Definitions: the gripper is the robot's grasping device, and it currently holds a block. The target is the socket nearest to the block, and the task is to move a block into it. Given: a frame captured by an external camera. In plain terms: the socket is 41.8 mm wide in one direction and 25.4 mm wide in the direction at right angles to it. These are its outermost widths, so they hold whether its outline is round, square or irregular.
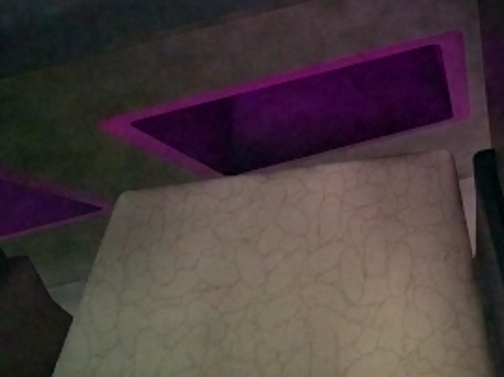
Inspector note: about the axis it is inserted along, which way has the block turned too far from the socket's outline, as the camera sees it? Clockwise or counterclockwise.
clockwise
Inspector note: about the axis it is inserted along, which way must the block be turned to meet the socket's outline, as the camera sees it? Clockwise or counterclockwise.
counterclockwise
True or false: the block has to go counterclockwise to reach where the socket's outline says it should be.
True.
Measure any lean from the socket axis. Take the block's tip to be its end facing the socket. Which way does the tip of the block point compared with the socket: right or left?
Right
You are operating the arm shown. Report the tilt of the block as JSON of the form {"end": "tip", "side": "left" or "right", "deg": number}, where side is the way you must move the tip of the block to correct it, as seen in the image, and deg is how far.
{"end": "tip", "side": "left", "deg": 5.5}
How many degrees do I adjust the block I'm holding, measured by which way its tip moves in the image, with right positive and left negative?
-5.5°
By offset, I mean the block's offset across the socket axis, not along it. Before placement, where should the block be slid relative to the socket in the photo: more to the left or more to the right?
It should be slid more to the right.
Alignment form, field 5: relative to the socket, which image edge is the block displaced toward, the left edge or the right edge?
Left edge
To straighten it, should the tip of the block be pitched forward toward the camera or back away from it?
The tip should be pitched forward toward the camera.
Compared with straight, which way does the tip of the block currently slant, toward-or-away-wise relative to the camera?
Away from the camera
